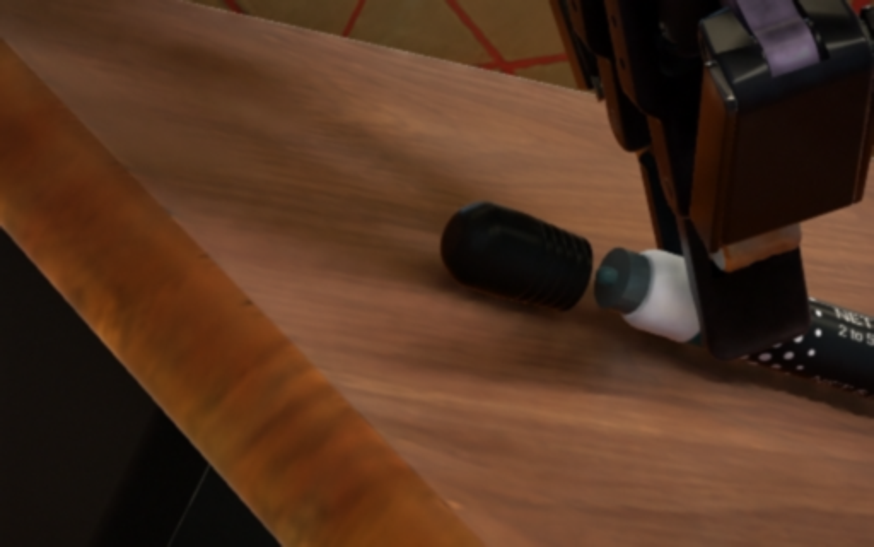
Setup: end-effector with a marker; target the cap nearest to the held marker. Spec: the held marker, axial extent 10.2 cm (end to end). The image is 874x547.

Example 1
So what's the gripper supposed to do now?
Move the marker 2 mm down in the image. Then push it straight in.
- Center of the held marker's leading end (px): (596, 273)
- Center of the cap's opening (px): (570, 274)
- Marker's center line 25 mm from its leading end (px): (697, 304)
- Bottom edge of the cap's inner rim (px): (560, 308)
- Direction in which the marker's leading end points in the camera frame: [-0.84, -0.25, -0.48]
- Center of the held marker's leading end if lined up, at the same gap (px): (593, 281)
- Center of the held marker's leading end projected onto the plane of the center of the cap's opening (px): (574, 266)
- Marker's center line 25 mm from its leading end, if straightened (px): (697, 305)
